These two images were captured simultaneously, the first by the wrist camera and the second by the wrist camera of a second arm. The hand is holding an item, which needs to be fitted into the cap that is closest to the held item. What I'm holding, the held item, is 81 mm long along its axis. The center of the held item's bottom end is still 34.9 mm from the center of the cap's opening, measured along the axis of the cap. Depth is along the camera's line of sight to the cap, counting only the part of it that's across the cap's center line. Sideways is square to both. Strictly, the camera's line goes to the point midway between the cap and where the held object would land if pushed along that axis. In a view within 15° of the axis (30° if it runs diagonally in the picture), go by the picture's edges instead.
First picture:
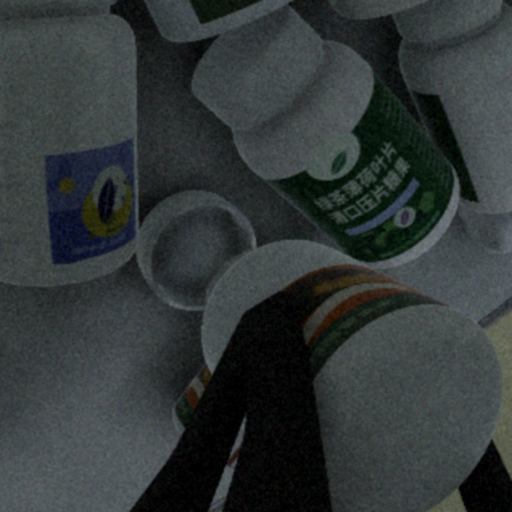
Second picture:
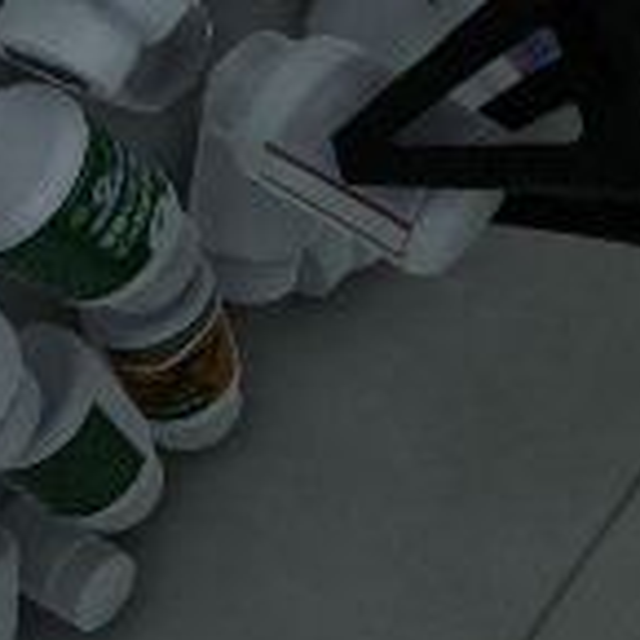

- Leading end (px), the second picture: (242, 81)
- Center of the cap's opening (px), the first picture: (203, 258)
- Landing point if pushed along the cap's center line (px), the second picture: (155, 53)
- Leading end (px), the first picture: (259, 304)
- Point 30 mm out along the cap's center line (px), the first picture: (237, 295)

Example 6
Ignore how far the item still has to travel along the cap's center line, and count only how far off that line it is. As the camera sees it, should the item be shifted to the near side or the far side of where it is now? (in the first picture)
the near side

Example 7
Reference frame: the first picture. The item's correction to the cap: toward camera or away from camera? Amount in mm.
Toward camera, 3.9 mm.
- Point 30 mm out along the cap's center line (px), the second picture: (240, 77)
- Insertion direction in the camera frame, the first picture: [-0.37, -0.40, 0.84]

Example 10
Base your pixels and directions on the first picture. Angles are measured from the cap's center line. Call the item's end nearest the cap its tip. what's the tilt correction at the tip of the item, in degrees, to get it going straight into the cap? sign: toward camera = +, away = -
+8.2°

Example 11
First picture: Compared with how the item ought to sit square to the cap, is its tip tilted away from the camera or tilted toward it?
Away from the camera
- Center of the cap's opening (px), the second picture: (166, 54)
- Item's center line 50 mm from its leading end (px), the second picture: (381, 155)
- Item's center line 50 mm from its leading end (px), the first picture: (341, 370)

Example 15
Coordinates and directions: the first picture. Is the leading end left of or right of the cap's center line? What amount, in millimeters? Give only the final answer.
Right, 2.9 mm
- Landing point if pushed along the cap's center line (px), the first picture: (216, 259)

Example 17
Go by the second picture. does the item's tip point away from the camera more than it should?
no

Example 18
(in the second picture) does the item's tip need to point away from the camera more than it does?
yes
